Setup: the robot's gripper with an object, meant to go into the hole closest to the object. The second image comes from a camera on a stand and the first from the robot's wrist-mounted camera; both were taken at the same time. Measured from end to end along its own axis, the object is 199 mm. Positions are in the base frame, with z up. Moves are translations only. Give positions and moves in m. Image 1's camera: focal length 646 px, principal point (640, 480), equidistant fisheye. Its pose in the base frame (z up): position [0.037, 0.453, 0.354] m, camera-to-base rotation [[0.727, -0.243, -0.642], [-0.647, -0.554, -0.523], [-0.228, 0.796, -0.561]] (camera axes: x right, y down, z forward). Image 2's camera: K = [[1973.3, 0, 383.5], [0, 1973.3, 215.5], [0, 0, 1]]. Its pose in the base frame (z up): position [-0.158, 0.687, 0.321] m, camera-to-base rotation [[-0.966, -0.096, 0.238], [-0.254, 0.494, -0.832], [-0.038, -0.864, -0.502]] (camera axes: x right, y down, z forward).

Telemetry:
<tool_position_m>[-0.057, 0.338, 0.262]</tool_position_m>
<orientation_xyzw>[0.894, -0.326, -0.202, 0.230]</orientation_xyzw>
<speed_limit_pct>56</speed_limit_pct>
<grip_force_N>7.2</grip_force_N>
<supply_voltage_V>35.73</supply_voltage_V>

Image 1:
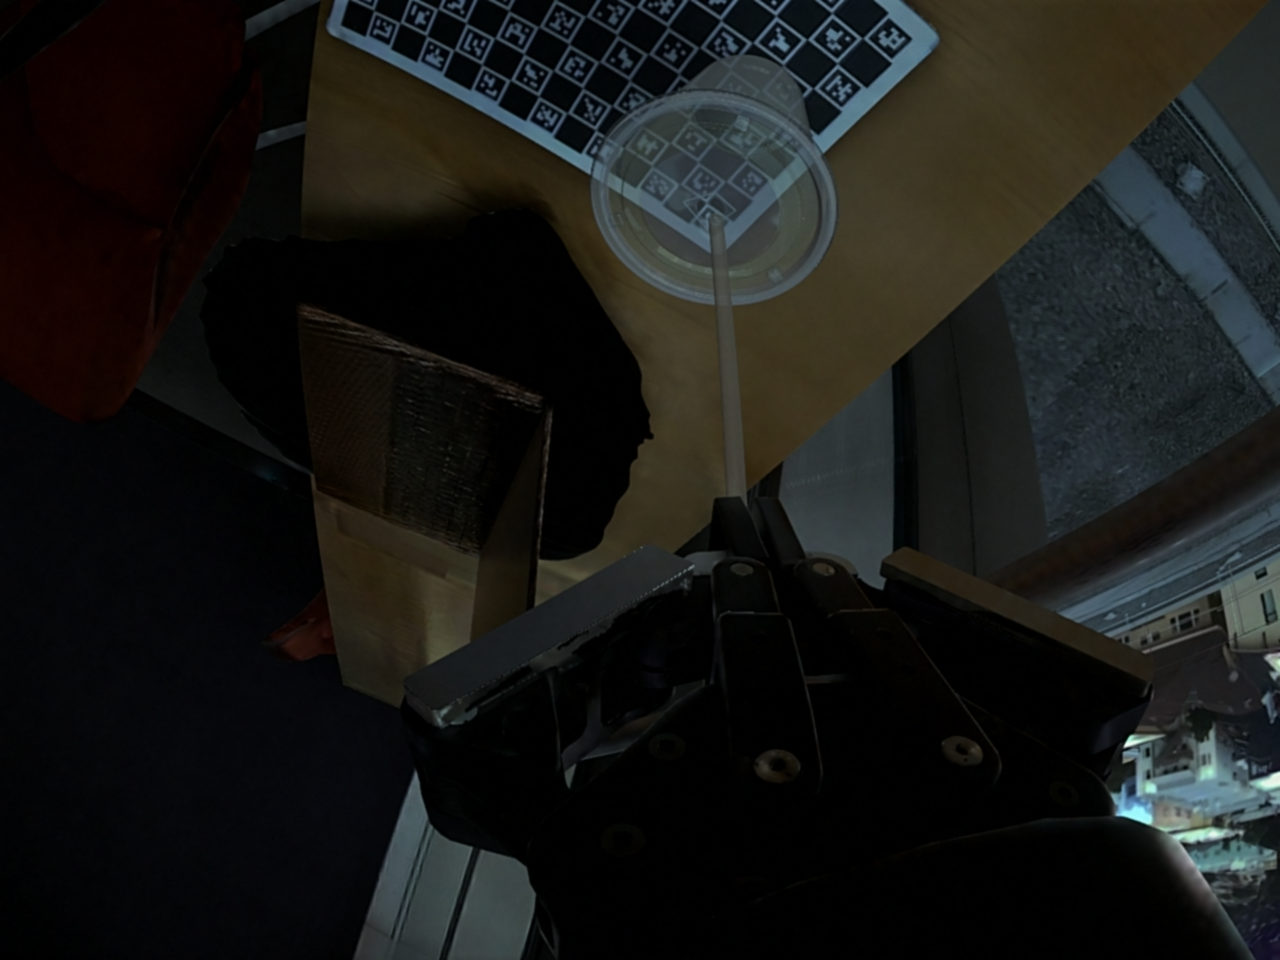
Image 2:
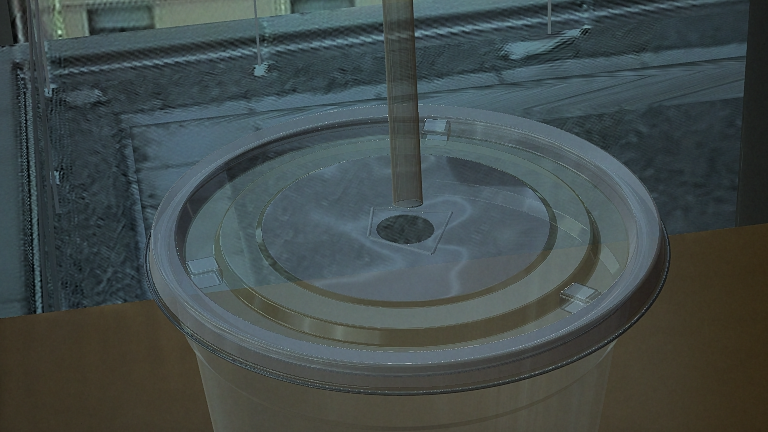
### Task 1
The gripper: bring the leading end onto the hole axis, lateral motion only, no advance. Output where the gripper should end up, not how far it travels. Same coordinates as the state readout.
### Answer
[-0.059, 0.342, 0.262]
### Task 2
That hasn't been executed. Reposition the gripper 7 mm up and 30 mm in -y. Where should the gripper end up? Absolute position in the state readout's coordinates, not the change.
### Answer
[-0.057, 0.308, 0.269]
